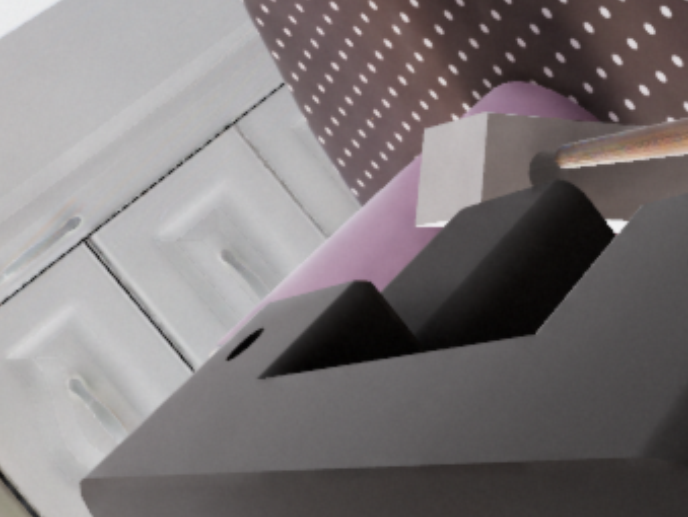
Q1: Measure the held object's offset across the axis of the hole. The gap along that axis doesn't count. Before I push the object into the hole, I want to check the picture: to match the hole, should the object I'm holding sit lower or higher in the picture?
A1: lower
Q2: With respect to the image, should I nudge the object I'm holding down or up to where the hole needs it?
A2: down
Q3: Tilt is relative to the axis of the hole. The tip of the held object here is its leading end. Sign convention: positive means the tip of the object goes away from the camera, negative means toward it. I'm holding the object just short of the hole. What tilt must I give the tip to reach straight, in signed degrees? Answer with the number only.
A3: -4
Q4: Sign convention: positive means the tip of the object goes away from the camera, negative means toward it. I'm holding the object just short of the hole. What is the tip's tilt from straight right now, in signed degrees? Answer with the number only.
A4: 4
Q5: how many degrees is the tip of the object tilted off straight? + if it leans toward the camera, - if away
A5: -4°
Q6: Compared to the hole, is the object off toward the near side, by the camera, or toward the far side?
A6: Toward the far side, 1.9 mm.
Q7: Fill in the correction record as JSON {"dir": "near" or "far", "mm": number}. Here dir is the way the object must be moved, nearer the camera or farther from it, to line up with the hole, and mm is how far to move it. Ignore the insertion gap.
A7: {"dir": "near", "mm": 1.9}
